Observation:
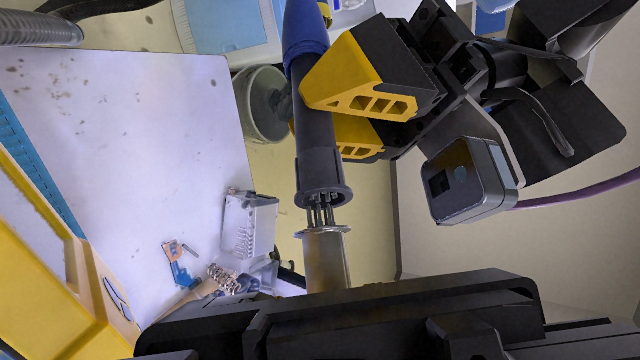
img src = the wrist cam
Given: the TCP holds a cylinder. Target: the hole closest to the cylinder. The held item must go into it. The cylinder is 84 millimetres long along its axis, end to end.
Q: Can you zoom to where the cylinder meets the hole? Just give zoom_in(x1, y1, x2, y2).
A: zoom_in(240, 140, 370, 270)
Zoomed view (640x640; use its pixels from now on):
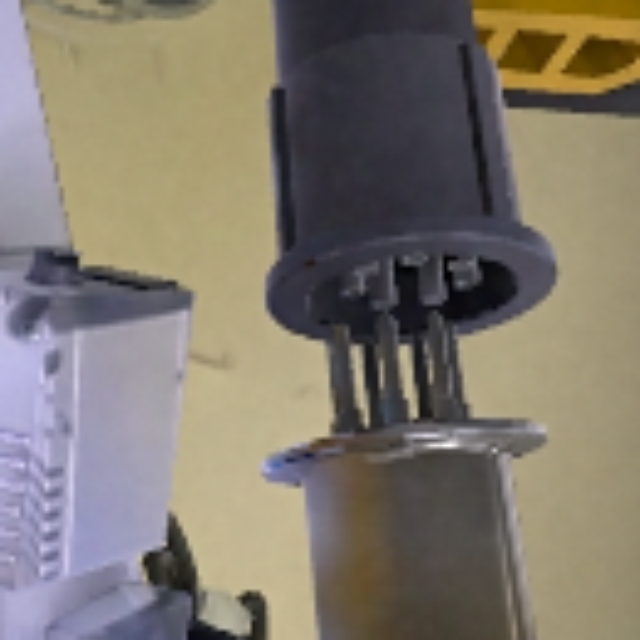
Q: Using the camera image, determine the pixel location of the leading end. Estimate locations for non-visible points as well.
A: (388, 327)
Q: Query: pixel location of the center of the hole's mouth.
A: (412, 296)
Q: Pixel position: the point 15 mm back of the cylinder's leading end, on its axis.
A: (406, 472)
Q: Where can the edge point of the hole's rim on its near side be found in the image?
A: (409, 256)
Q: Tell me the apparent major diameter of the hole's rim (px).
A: 208
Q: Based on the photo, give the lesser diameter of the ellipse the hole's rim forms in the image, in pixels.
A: 74
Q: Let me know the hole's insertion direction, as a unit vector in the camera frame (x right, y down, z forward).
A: [-0.10, -0.90, 0.43]
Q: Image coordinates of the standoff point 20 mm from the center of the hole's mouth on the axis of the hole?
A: (434, 491)
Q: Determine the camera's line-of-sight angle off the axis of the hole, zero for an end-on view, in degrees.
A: 69
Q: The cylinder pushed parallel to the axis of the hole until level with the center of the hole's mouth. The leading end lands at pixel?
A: (387, 312)
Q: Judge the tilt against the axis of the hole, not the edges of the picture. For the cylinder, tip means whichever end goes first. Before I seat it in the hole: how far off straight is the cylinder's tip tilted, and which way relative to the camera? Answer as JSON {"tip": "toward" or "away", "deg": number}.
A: {"tip": "toward", "deg": 6}
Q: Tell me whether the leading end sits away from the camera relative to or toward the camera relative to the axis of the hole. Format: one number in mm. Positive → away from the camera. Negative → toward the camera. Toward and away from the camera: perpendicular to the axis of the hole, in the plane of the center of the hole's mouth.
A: 4
